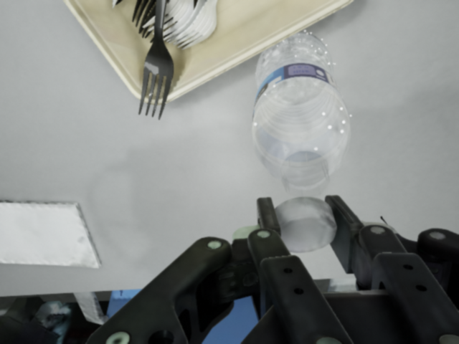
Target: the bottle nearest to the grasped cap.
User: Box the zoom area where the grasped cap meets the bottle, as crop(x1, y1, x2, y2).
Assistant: crop(240, 150, 360, 270)
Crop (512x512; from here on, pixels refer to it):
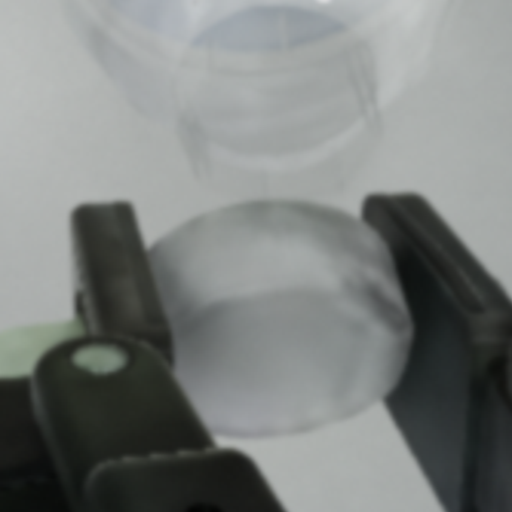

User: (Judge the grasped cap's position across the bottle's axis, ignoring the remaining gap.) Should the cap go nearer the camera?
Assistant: Yes

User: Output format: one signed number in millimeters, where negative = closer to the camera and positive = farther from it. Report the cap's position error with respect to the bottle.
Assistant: 8.1

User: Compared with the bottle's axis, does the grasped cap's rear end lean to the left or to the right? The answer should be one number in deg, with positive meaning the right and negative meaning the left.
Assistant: 6

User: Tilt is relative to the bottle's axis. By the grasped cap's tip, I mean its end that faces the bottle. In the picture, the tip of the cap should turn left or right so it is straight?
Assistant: right

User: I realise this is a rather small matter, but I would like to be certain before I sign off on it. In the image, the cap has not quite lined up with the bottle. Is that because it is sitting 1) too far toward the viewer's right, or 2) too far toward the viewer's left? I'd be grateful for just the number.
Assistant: 2

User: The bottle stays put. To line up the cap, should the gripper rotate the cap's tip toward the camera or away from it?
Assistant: Rotate the tip 12° away from the camera.

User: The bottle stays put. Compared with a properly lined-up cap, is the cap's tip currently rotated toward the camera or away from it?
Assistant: The tip is rotated 12° toward the camera.
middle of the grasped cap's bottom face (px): x=257, y=280
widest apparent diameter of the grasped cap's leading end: 267 px
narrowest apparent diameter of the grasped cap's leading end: 157 px
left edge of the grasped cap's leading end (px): x=126, y=299
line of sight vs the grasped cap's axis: 54°
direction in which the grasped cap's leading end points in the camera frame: [-0.02, -0.71, 0.71]
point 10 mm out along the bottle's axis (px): x=284, y=184

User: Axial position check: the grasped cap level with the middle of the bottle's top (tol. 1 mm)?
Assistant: no
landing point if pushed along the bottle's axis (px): x=250, y=188
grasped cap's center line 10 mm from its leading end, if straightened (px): x=261, y=342
